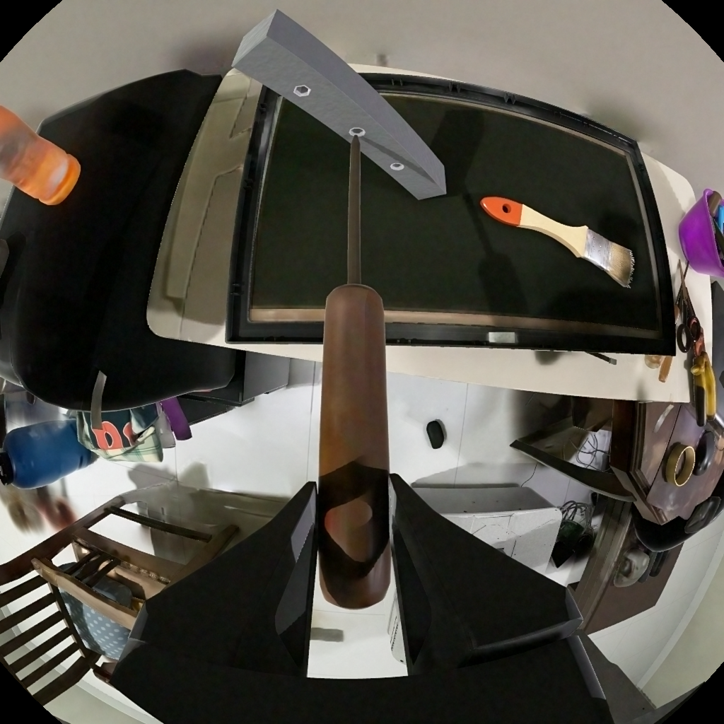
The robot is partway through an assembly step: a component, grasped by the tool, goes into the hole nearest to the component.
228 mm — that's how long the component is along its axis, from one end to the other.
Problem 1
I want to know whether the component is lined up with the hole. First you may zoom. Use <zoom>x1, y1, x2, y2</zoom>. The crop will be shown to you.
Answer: <zoom>320, 110, 420, 210</zoom>
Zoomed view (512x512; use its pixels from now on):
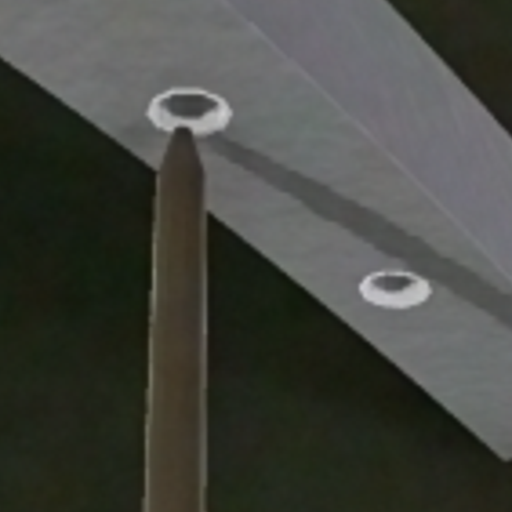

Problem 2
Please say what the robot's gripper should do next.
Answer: Swing the component's rear end 15° to the far side, pivoting on its leading end. Move the component 1.5 mm to the near side. Then push it straight in.

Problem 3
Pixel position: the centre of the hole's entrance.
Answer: [189, 112]

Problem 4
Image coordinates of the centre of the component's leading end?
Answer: [182, 133]

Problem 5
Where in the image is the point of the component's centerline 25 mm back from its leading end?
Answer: [180, 263]

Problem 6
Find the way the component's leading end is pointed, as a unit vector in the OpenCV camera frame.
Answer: [0.00, -0.97, 0.26]

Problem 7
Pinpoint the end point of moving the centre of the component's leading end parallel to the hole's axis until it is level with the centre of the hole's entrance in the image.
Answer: [182, 120]

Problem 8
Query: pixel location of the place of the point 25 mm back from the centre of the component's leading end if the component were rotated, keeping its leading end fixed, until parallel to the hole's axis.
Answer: [175, 303]
